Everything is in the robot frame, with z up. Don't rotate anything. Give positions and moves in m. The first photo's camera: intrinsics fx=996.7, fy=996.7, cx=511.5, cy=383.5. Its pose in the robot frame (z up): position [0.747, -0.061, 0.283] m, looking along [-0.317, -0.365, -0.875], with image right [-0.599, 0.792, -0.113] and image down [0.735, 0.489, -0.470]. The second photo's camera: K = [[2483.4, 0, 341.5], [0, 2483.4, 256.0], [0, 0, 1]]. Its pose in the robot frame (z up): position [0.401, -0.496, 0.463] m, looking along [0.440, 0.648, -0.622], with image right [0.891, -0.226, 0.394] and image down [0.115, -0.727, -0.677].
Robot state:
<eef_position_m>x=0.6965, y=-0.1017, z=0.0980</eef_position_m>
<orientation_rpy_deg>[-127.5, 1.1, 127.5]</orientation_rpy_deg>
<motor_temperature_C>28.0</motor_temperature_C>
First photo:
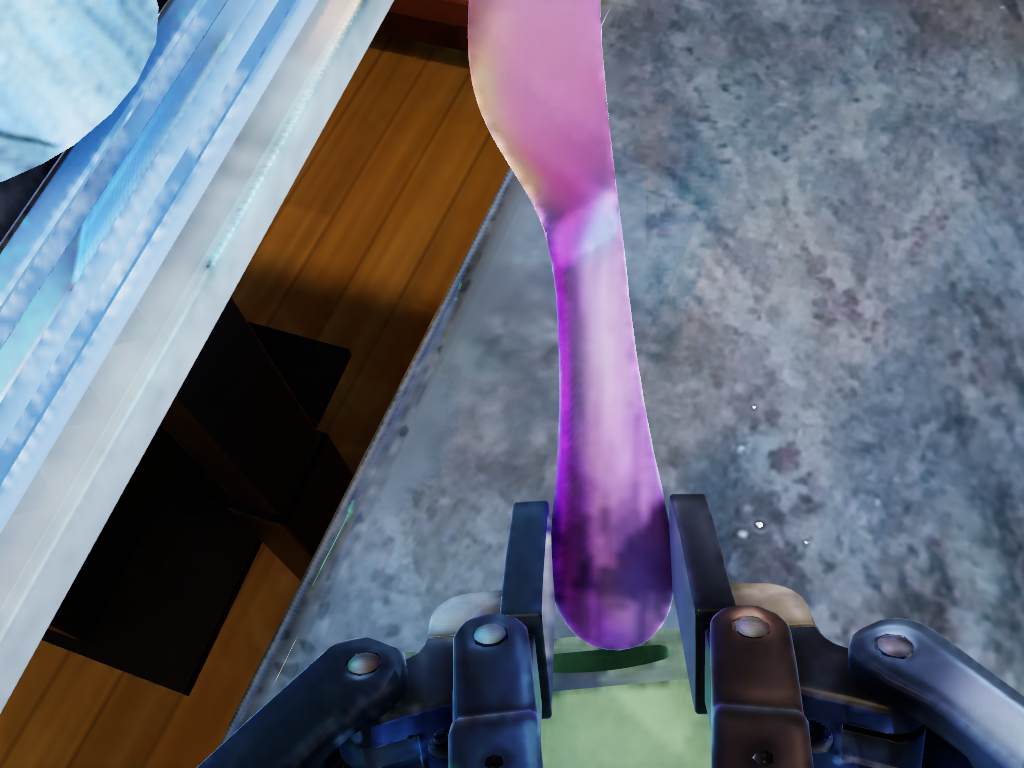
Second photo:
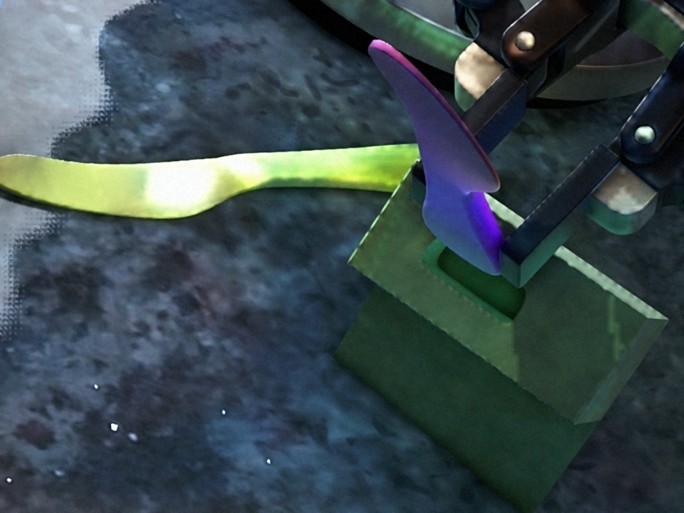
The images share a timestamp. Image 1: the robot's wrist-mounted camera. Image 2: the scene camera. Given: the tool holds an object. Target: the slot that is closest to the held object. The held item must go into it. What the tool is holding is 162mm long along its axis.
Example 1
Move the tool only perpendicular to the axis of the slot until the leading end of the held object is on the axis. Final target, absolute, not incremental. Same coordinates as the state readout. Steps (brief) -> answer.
Now at x=0.6965, y=-0.1017, z=0.0980
Move by x=0.0009, y=-0.0053, z=-0.0044
x: 0.6965 + 0.0009 = 0.6974
y: -0.1017 - 0.0053 = -0.1070
z: 0.0980 - 0.0044 = 0.0936
Final answer: x=0.6974, y=-0.1070, z=0.0936
